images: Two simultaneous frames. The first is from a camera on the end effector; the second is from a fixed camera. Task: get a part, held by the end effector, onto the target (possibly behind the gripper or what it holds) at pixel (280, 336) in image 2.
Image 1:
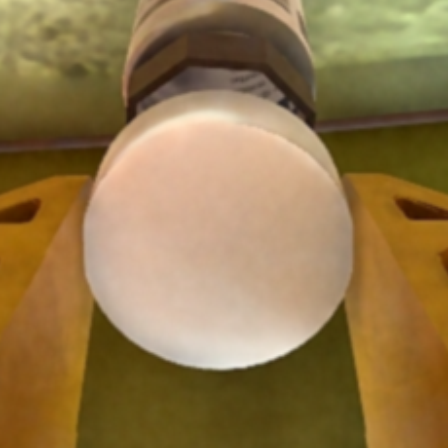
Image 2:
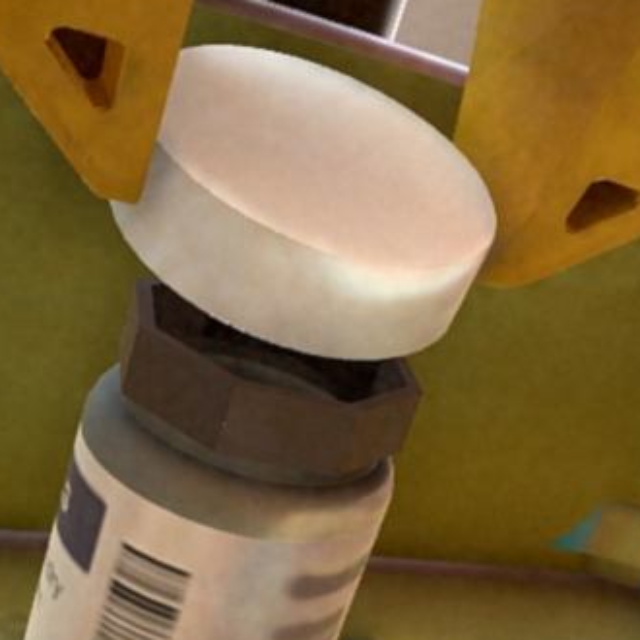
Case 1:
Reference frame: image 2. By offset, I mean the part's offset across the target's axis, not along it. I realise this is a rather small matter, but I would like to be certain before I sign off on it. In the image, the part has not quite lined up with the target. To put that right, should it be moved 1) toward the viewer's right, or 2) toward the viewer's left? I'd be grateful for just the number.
1

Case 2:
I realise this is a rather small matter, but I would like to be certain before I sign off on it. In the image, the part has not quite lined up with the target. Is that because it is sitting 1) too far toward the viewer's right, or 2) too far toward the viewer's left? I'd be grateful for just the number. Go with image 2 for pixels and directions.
2

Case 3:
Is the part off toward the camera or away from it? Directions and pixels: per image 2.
away

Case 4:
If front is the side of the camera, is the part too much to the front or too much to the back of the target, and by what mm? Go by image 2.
Too much to the back, 5.5 mm.

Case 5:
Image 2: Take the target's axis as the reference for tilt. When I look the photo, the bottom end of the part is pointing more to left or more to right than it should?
left

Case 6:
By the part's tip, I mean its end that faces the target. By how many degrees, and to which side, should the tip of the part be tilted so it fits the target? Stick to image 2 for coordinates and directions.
3.8° to the right

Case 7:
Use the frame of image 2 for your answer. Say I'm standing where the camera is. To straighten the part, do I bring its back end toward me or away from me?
Away
